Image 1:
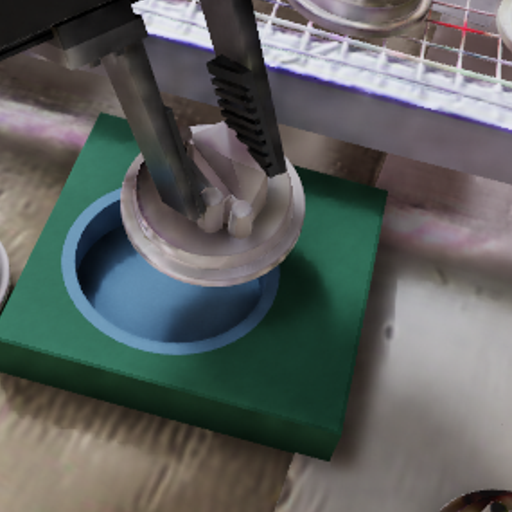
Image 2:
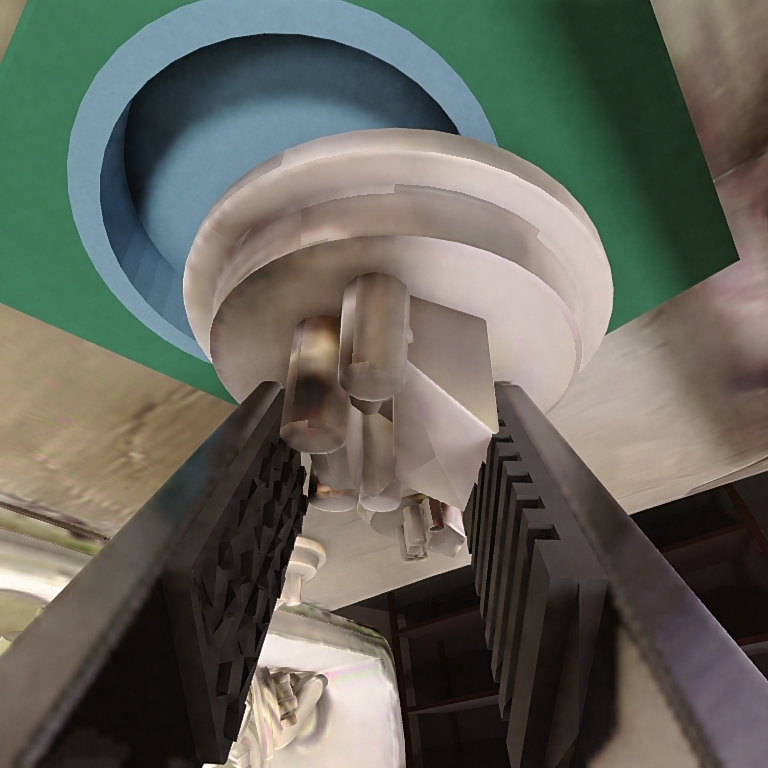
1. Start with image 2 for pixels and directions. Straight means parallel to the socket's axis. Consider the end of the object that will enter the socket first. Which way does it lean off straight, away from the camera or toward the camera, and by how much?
Toward the camera, 5°

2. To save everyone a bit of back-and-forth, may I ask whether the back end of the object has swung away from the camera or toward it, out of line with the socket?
Away

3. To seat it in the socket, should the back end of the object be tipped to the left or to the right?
right

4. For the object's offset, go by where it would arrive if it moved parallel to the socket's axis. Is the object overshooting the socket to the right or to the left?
right

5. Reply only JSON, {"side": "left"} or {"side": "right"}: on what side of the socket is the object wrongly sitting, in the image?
{"side": "right"}
